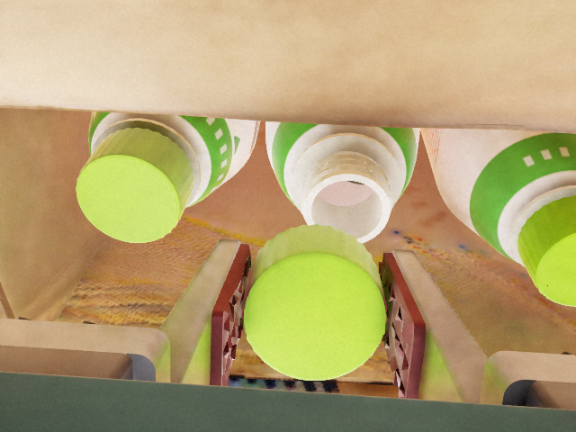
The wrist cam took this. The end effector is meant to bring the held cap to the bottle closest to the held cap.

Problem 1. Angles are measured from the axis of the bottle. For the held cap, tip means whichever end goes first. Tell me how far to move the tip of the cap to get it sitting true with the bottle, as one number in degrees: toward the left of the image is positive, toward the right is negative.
-2°

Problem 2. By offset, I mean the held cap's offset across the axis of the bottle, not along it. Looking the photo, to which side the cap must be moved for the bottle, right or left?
Right

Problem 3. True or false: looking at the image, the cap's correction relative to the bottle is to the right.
True

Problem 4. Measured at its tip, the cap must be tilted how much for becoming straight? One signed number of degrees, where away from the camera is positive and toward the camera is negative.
-16°

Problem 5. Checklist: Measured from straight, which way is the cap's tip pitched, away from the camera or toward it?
The tip is pitched 16° away from the camera.

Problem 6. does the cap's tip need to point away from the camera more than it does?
no
